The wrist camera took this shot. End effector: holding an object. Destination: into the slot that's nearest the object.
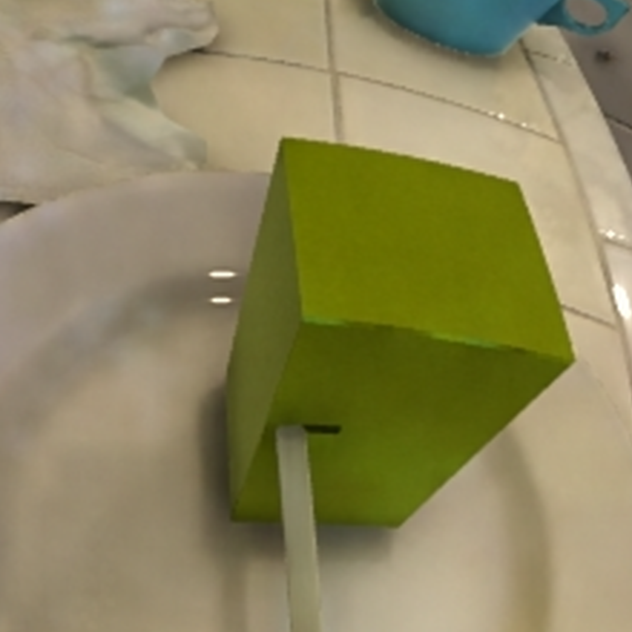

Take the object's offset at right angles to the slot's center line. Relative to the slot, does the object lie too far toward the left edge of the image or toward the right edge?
It lies too far toward the left edge.
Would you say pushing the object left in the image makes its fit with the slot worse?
Yes
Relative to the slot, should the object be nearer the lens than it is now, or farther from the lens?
Farther
